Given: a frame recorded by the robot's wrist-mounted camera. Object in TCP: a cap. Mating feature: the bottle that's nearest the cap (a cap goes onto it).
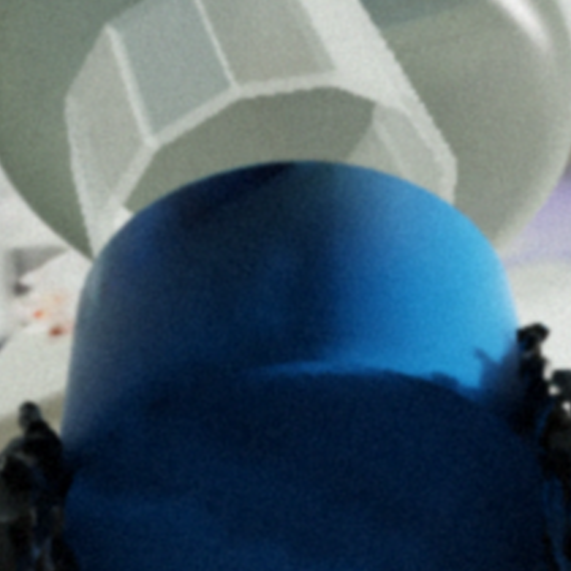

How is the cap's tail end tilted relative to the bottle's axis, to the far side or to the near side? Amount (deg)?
near side, 7 degrees
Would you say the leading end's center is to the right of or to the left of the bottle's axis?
left
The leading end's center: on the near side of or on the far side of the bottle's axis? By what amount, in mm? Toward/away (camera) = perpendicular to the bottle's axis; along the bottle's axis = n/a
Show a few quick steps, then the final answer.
Leading end at [295, 339], bottle at [281, 229]
Gap along the axis ≈ 6.0 mm
Pushed straight on, it lands at [277, 292]
Its miss has a component of 57.3 px to the far side
Scale that way ≈ 8.0 px/mm
Offset = 57.3 / 8.0 = 7.2 mm
Answer: far side, 7.2 mm
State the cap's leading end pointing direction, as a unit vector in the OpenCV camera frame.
[-0.03, -0.61, 0.79]
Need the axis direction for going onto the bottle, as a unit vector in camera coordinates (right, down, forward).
[-0.26, -0.63, 0.73]
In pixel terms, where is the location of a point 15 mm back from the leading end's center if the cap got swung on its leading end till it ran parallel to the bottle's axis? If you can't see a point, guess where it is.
[347, 473]
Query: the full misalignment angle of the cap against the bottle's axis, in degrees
14 degrees
